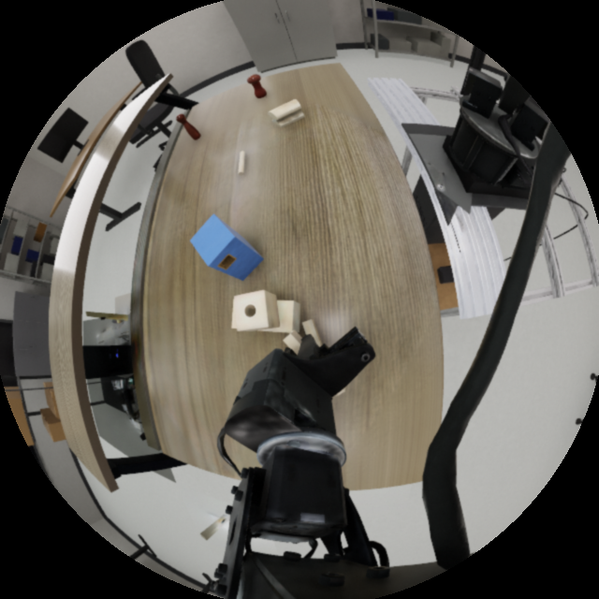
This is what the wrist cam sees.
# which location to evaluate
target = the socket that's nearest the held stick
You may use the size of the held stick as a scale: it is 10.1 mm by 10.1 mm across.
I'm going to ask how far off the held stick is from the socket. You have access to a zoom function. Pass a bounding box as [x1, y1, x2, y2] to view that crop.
[180, 220, 340, 380]
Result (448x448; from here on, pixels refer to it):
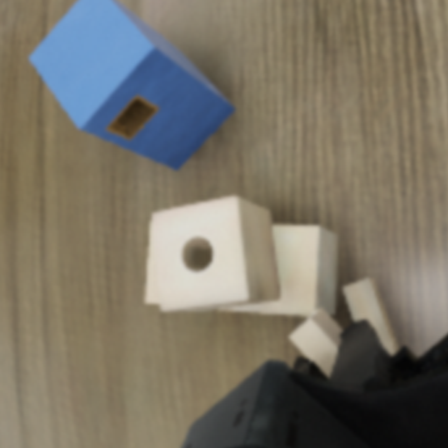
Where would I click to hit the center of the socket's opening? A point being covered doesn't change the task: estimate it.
(133, 118)
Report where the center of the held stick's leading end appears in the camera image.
(304, 321)
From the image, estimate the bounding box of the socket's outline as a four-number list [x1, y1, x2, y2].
[109, 98, 156, 137]
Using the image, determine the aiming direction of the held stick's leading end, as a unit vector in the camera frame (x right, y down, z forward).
[-0.67, -0.74, 0.04]
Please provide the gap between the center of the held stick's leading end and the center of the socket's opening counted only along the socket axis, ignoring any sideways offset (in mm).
88.6
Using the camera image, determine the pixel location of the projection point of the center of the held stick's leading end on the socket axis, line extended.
(303, 317)
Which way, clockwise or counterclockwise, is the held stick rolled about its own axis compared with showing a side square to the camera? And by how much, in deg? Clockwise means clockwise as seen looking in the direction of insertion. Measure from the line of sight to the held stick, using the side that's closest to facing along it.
Hard to tell from this view: somewhere between 17° counterclockwise and 53° counterclockwise. A closer look or another angle would help.
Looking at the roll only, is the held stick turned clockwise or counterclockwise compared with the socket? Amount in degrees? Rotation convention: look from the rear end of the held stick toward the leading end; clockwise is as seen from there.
Unclear from this view: somewhere between 14° clockwise and 23° counterclockwise. A closer look or another angle would help.
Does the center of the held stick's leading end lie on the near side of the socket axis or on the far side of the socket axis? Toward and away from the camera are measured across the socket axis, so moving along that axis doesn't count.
Far side
